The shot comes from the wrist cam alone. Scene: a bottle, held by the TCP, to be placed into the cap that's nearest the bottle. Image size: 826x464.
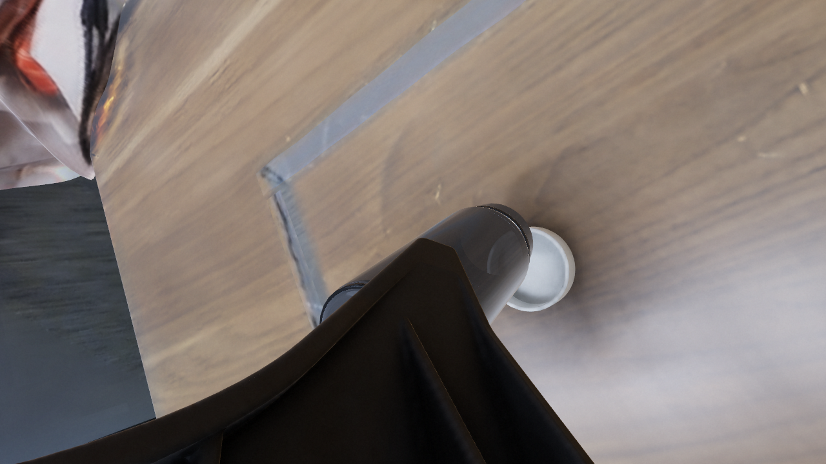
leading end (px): (495, 240)
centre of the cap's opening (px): (525, 269)
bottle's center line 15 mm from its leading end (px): (481, 253)
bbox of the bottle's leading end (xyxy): [460, 203, 533, 275]
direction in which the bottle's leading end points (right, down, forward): [0.49, -0.31, 0.81]
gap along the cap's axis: 17.1 mm
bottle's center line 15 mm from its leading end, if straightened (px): (479, 242)
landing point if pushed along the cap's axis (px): (511, 238)
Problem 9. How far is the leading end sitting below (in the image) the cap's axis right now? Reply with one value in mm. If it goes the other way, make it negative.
-14.3
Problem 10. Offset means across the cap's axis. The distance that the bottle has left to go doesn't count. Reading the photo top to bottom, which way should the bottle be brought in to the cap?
Toward the bottom
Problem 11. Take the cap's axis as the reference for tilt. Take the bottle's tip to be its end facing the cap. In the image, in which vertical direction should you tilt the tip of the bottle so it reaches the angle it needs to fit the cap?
Down
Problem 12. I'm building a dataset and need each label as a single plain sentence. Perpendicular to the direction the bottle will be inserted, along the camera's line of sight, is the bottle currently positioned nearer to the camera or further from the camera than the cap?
It is positioned further from the camera.
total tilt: 15.9°
